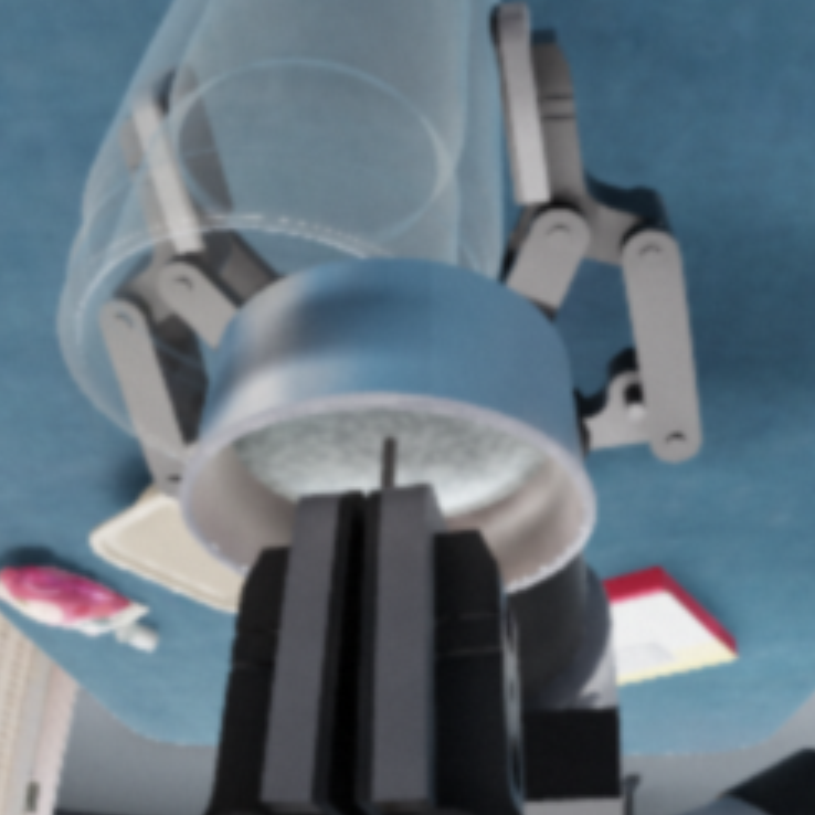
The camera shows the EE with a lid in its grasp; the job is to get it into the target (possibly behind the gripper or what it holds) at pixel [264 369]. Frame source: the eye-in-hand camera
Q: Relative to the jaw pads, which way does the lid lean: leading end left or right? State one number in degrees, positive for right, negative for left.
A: 0
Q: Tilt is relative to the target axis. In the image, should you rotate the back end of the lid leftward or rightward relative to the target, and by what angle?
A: Leftward, 2°
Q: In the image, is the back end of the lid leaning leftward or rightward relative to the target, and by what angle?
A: Rightward, 2°
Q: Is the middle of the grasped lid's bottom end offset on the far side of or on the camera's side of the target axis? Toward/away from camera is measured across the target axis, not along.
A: camera's side
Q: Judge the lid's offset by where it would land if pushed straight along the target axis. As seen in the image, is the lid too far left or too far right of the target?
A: Too far right
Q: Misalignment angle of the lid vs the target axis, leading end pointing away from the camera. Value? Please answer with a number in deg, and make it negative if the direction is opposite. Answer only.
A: +1
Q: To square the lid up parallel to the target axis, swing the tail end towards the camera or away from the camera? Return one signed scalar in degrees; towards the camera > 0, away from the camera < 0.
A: -1
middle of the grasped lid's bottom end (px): (392, 382)
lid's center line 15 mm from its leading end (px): (388, 477)
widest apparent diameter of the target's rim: 376 px
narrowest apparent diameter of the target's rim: 232 px
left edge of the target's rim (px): (80, 348)
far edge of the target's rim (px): (260, 468)
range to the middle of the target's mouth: 13.3 cm
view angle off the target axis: 53 degrees
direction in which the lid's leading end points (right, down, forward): [-0.01, -0.86, 0.52]
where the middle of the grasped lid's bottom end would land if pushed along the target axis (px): (394, 354)
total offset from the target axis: 19.2 mm
